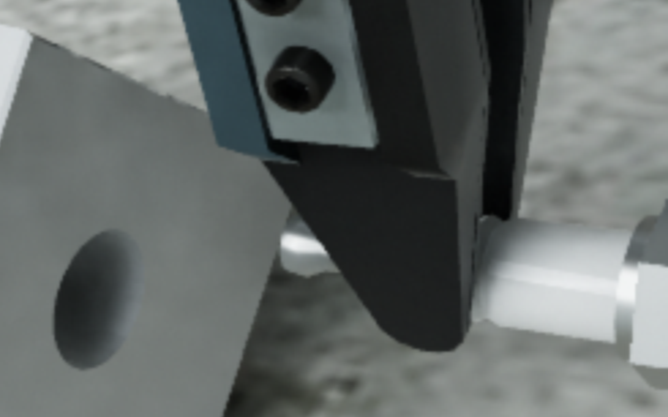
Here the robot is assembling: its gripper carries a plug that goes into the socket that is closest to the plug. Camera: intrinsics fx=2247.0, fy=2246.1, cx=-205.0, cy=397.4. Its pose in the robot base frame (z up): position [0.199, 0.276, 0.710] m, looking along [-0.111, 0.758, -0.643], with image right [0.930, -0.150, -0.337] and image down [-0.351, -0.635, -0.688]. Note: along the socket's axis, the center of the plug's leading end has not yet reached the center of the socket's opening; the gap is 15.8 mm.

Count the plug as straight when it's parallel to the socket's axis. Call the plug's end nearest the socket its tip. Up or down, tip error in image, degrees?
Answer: Down 8°
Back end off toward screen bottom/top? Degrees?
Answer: Toward screen top, 8°
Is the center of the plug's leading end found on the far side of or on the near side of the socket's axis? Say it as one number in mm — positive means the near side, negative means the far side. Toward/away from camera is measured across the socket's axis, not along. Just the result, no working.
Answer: -6
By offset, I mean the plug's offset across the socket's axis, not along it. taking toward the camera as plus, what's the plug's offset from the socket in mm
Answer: -6 mm
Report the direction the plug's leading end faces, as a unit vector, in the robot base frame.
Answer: [-0.76, 0.65, 0.02]
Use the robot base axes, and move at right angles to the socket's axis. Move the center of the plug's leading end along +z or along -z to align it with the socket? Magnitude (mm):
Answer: -z, 2 mm
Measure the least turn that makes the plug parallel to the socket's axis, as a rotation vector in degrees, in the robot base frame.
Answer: [-1, -1, -11]
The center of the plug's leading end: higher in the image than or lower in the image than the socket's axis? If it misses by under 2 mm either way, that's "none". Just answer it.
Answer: Higher
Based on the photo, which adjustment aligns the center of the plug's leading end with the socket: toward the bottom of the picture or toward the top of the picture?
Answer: Down
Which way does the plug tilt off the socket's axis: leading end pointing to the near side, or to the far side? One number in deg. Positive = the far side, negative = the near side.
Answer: -8
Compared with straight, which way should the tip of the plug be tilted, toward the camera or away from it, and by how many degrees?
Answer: Away from the camera, 8°
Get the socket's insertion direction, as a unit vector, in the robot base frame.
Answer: [-0.62, 0.78, 0.00]
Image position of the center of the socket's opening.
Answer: (99, 300)
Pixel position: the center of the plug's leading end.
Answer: (291, 242)
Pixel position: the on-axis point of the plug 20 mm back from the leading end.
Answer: (487, 268)
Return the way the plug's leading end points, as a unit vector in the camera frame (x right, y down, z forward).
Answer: [-0.81, -0.16, 0.56]
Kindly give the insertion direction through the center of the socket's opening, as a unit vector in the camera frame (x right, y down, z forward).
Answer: [-0.70, -0.28, 0.66]
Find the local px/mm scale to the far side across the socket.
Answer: 5.6
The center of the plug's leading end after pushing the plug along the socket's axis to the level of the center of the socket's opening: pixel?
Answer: (165, 208)
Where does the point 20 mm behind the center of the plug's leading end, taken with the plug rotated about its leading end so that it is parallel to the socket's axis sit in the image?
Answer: (470, 291)
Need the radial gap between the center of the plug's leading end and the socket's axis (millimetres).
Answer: 13 mm
